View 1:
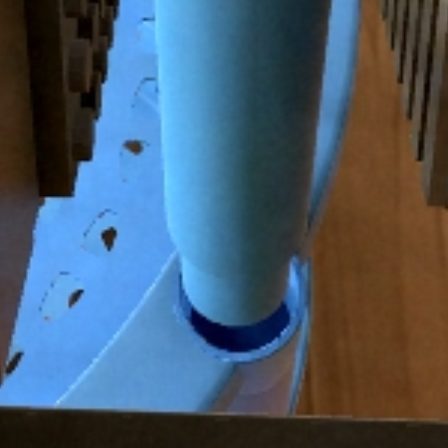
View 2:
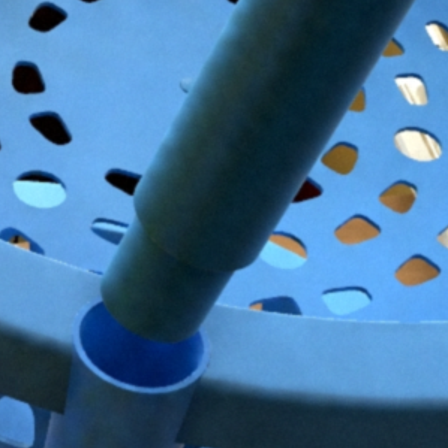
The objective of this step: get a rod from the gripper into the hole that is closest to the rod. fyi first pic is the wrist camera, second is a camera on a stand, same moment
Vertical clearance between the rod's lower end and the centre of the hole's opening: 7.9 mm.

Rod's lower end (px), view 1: (235,276)
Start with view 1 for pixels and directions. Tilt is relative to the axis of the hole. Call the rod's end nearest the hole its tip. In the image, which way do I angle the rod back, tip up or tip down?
Tip up
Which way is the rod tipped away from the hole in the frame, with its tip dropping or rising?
dropping
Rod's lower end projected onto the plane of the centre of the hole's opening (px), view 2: (140,338)
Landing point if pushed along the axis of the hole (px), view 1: (236,289)
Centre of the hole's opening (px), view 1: (238,289)
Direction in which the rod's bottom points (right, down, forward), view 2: [-0.41, 0.68, 0.61]
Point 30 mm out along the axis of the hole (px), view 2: (178,204)
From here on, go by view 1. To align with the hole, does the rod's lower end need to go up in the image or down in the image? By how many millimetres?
0 mm
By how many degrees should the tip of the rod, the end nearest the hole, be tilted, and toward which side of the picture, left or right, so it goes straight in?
2° to the right
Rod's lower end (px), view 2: (149,304)
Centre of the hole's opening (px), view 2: (141,340)
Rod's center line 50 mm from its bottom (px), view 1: (240,82)
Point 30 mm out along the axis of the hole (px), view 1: (236,231)
